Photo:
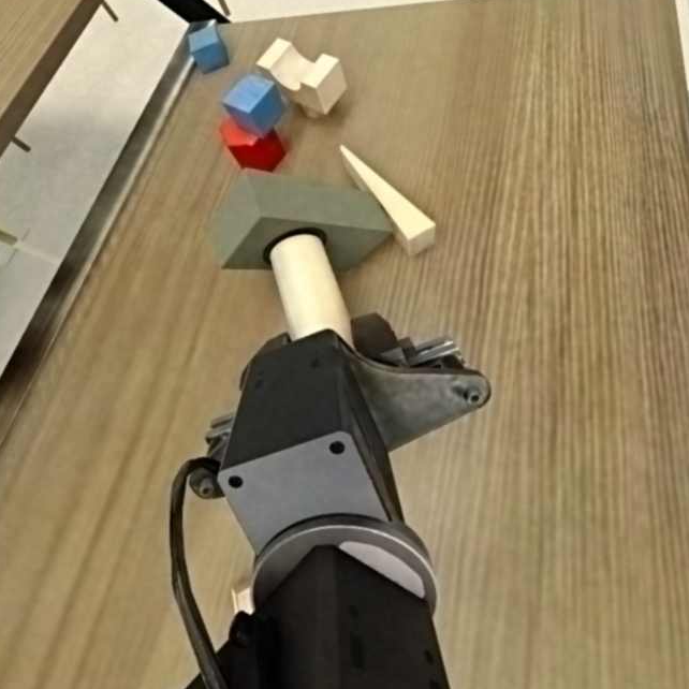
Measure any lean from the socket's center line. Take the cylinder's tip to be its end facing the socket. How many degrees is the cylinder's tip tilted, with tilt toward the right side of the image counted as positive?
2°
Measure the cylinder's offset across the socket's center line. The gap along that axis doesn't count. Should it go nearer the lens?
No
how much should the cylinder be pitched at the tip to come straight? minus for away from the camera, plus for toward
+2°
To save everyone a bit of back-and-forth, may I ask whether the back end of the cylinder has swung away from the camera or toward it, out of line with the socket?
Toward
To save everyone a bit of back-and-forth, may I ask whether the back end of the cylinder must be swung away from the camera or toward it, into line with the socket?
Away
